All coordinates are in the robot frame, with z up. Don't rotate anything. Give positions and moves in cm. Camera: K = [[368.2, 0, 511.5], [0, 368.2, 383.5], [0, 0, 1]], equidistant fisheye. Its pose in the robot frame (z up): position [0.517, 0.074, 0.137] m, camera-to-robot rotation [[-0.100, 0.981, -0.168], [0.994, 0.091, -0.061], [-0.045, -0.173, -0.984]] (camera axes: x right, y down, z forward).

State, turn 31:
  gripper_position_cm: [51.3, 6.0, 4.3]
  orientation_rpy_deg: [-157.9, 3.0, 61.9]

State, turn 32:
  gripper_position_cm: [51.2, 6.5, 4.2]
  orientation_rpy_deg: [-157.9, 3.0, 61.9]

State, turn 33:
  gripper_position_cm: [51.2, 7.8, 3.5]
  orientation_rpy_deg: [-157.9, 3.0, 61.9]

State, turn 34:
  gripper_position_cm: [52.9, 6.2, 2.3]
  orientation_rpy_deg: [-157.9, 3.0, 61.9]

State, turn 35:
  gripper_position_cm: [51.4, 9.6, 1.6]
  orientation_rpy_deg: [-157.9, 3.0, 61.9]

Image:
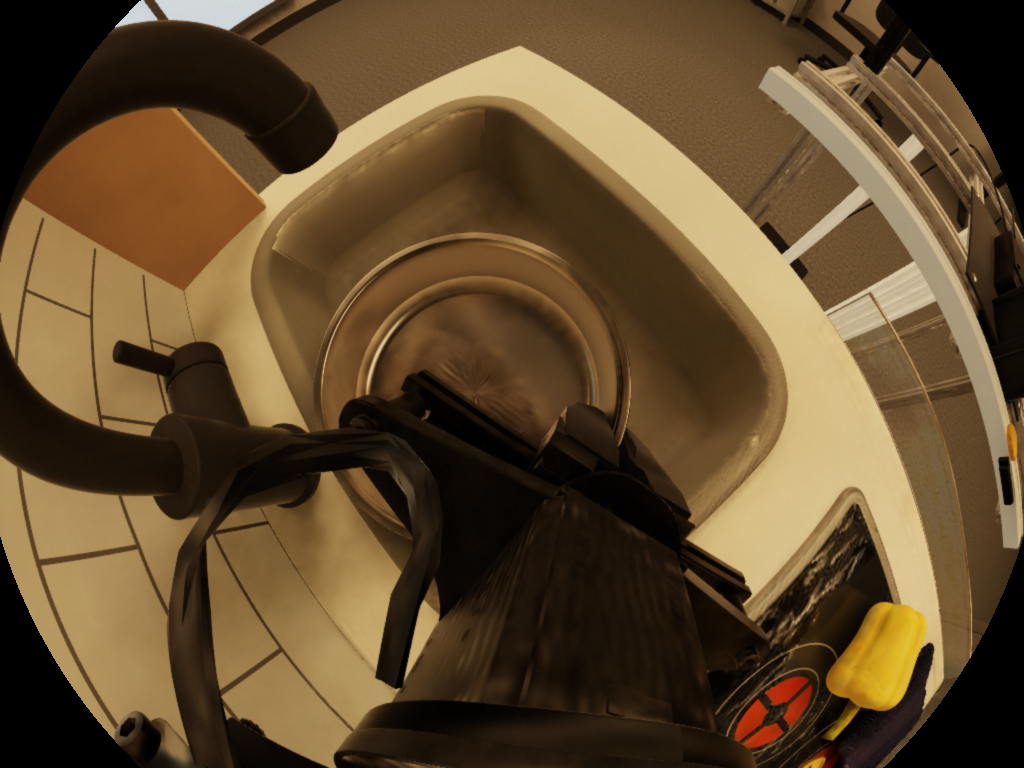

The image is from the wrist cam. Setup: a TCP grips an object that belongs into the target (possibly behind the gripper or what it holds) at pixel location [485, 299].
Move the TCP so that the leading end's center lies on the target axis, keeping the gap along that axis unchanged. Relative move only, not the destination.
[-3.8, 0.0, 0.0]
